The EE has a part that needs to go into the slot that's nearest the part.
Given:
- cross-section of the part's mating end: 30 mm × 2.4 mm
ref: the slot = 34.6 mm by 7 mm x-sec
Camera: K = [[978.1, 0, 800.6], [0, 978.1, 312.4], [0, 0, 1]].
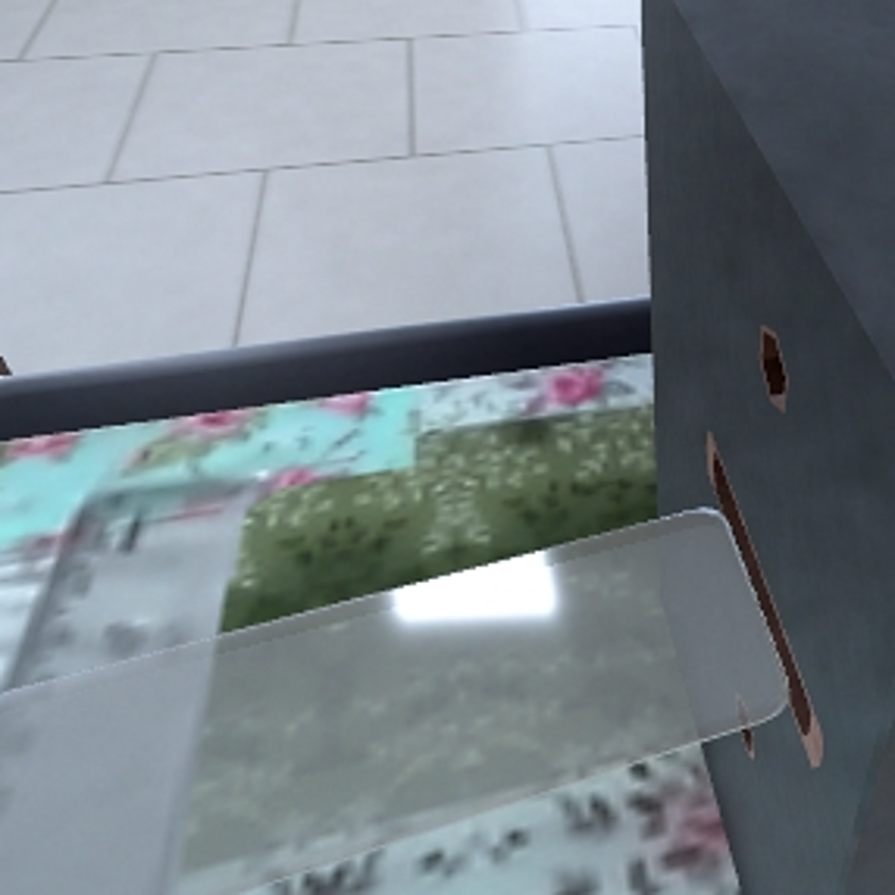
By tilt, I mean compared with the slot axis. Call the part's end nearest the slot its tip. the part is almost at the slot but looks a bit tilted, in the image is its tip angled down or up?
its tip is angled up.
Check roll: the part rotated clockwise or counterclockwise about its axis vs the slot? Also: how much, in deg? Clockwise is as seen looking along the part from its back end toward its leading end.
counterclockwise, 13°
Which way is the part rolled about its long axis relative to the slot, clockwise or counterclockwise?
counterclockwise
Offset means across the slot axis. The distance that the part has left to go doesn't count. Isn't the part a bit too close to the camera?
Yes
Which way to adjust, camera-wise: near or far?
Far.
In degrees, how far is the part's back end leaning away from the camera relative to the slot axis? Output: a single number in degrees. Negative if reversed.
5
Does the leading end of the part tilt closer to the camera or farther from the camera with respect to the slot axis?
closer
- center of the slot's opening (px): [756, 582]
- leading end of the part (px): [755, 595]
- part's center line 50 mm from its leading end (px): [236, 747]
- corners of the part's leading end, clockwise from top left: [721, 501], [796, 694], [798, 712], [724, 517]
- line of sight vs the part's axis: 83°
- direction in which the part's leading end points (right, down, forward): [0.95, -0.21, 0.23]
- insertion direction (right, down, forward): [0.94, -0.16, 0.30]
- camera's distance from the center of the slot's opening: 11.1 cm
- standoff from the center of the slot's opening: 0.0013 m
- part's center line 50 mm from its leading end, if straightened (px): [219, 735]
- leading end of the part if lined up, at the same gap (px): [745, 585]
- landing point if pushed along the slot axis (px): [767, 592]
